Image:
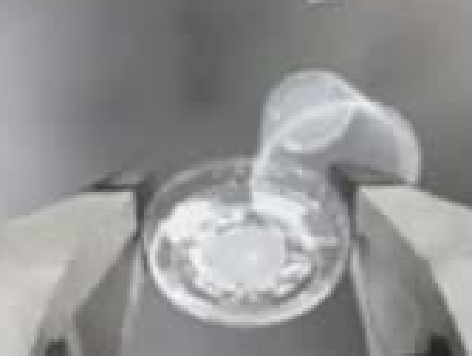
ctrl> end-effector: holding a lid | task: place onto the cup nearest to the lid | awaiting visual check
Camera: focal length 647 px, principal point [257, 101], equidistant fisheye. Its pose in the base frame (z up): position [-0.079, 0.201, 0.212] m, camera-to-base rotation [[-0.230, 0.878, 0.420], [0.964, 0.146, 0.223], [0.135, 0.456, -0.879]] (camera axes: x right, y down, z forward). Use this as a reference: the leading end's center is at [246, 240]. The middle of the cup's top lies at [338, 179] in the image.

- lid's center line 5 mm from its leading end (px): [247, 256]
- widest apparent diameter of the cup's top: 176 px
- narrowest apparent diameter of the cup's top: 140 px
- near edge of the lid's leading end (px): [215, 159]
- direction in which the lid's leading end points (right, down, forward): [-0.02, -0.51, 0.86]
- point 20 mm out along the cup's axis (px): [359, 229]
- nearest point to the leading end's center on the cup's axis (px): [354, 216]
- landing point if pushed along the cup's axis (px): [239, 201]
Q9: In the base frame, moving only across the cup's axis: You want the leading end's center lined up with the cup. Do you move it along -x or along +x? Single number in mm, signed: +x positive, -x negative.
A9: -9.8
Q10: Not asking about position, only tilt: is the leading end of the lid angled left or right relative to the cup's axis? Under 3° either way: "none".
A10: right
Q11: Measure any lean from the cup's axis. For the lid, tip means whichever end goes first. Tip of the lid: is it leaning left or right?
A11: Right.
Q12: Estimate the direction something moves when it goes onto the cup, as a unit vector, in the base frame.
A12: [0.00, 0.00, -1.00]
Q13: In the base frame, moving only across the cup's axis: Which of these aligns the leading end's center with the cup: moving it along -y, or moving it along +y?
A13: +y
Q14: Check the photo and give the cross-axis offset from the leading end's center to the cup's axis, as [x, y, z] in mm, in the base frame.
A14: [-9.8, 23.0, 0.0]
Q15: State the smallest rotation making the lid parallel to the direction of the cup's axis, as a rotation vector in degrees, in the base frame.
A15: [-5, -4, 0]
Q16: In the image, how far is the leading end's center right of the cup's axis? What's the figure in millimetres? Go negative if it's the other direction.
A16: -24.9
